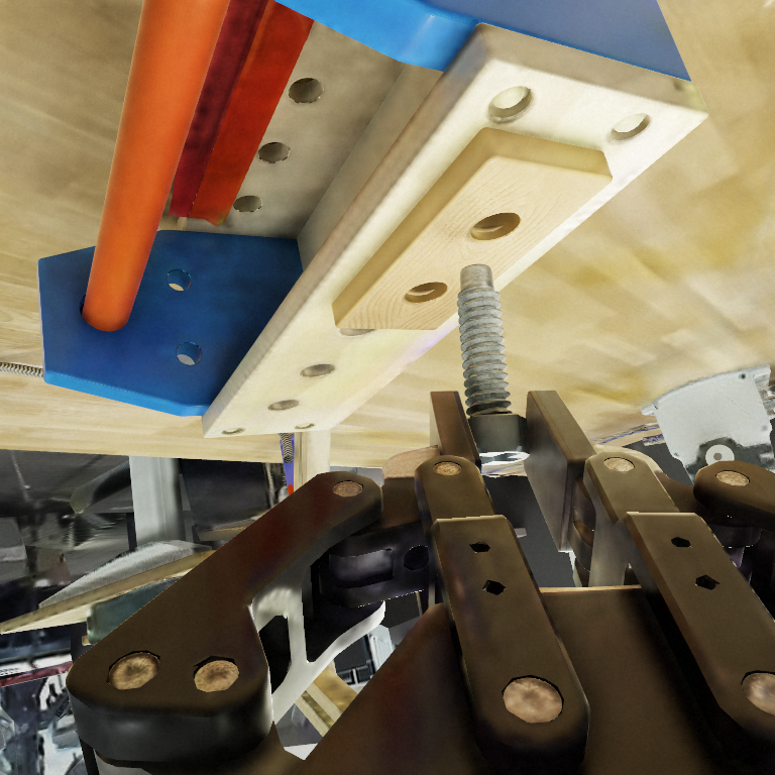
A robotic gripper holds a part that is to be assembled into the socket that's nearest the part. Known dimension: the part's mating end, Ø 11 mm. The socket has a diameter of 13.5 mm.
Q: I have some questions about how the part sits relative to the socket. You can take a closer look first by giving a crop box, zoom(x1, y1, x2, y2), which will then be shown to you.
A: zoom(310, 180, 570, 440)
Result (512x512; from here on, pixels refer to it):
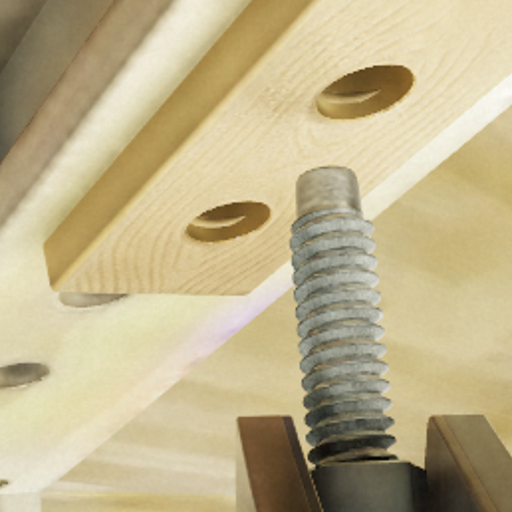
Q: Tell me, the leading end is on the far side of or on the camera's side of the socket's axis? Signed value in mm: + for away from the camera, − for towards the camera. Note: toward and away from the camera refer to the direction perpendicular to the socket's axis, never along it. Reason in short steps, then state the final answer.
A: Leading end at [325, 176], socket at [365, 94]
Gap along the axis ≈ 9.6 mm
Pushed straight in, it lands at [308, 115]
Its miss has a component of 2.6 px away from the camera
Scale that way ≈ 3.49 px/mm
Offset = 2.6 / 3.49 = 0.7 mm
Answer: 0.7
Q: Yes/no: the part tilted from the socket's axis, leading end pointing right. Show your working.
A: Leading end at [325, 176]
30 mm back along its center line: [346, 389]
If it were straight, that would be at [383, 382]
The difference has a component of 38.4 px left
At about 7.86 px/mm, that's 38.4 / 7.86 = 4.9 mm
Its tail end leans asin(4.9 / 30) = 9° that way, so its leading end points right
Answer: Yes
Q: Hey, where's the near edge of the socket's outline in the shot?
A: [359, 70]
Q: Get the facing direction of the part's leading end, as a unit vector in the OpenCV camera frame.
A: [-0.05, -0.96, 0.28]
